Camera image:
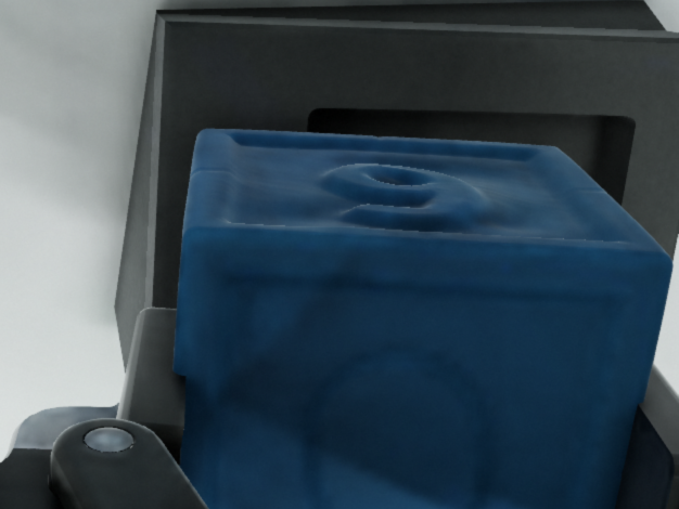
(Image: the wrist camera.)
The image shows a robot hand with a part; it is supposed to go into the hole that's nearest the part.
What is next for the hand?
Tilt the part's rear end 7.4 degrees to the right and 3.4 degrees toward the top of the picture, pivoting on its leading end. Move the part 21.6 mm to the right and 0.6 mm toward the bottom of the picture. Then guide it straight in.
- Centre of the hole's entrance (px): x=453, y=270
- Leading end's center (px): x=357, y=301
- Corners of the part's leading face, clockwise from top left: x=196, y=123, x=561, y=143, x=504, y=463, x=176, y=439
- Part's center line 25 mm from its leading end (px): x=373, y=362
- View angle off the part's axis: 21.2 degrees
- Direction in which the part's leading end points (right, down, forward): [0.08, -0.39, 0.92]
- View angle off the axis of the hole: 23.6 degrees
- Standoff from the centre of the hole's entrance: 19.2 mm
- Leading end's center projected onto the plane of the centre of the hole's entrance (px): x=332, y=269
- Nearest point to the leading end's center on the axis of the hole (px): x=489, y=303
